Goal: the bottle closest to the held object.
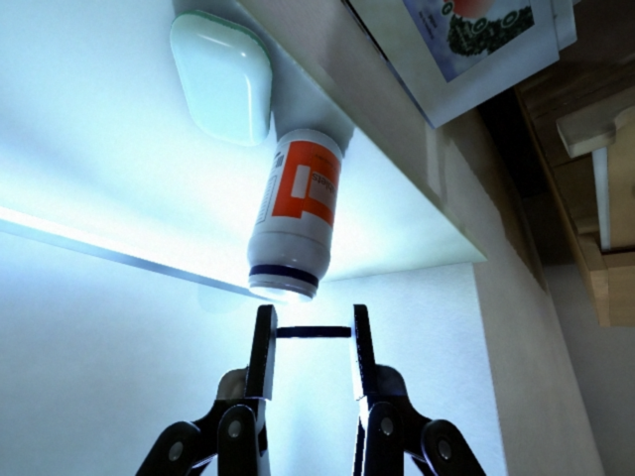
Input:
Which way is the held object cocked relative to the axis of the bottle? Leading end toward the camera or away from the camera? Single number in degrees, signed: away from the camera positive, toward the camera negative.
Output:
0
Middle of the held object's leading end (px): (314, 328)
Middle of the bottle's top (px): (280, 295)
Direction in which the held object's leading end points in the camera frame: [0.00, -0.91, 0.42]
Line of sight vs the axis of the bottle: 80 degrees
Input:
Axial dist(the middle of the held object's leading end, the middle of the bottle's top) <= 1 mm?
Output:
No
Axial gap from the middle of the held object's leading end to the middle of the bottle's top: 13.6 mm
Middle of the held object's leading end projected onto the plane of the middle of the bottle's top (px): (317, 301)
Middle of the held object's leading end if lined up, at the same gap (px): (275, 322)
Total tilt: 8 degrees
